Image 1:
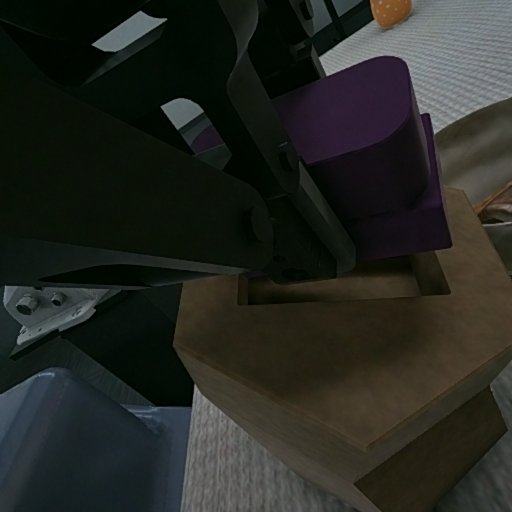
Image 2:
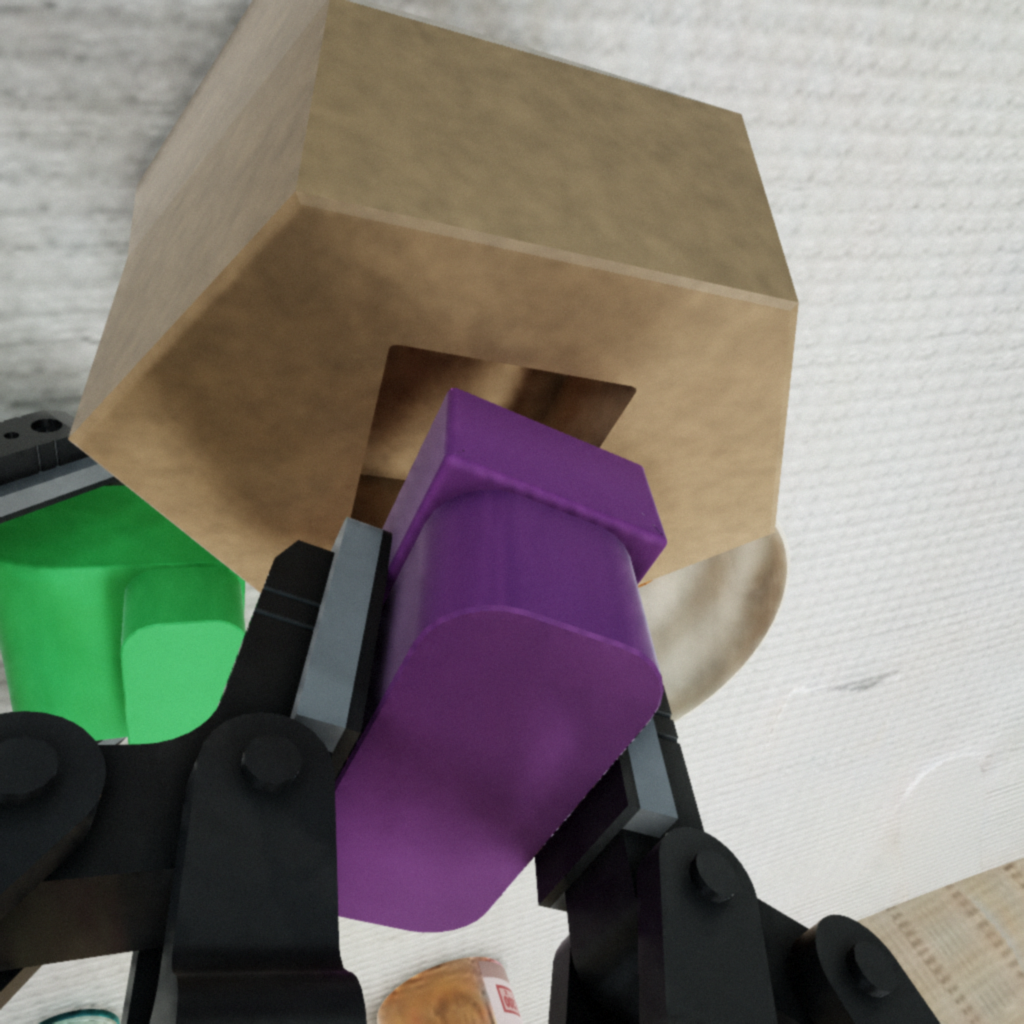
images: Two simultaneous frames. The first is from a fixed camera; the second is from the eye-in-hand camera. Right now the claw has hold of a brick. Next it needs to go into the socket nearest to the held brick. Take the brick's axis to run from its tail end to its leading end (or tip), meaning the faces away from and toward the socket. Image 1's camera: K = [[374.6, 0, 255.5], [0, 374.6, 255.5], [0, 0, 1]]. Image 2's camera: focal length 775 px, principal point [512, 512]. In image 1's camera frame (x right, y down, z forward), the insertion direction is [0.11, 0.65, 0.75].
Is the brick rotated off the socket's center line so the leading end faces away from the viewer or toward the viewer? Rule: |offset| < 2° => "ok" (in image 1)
away
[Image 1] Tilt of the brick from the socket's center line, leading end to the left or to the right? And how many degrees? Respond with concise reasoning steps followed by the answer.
Leading end at [335, 222]
10 mm back along its center line: [323, 203]
If it were straight, that would be at [337, 197]
The difference has a component of 13.1 px to the left
At about 3.47 px/mm, that's 13.1 / 3.47 = 3.8 mm
Its tail end leans asin(3.8 / 10) = 22° that way, so its leading end points to the right
Final answer: right, 22°
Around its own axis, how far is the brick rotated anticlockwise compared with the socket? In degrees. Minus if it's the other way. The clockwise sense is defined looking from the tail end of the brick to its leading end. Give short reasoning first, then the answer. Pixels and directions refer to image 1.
Across its leading end, its midline runs from [250, 239] to [446, 199]
Matched to the socket, that would run from [249, 253] to [442, 184]
So it's rolled about 10° clockwise
Final answer: -10
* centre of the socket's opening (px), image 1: [334, 257]
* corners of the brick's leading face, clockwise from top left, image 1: [256, 205], [440, 157], [453, 248], [244, 278]
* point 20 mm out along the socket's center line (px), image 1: [337, 216]
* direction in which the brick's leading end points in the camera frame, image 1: [0.50, 0.48, 0.72]
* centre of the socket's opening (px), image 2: [463, 494]
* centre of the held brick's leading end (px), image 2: [461, 586]
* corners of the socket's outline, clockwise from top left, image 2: [389, 343], [639, 387], [507, 586], [338, 569]
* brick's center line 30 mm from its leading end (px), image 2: [457, 737]
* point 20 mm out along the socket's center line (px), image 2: [462, 600]
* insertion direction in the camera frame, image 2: [-0.03, -0.86, 0.51]
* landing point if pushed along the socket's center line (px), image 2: [462, 492]
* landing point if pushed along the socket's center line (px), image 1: [333, 258]
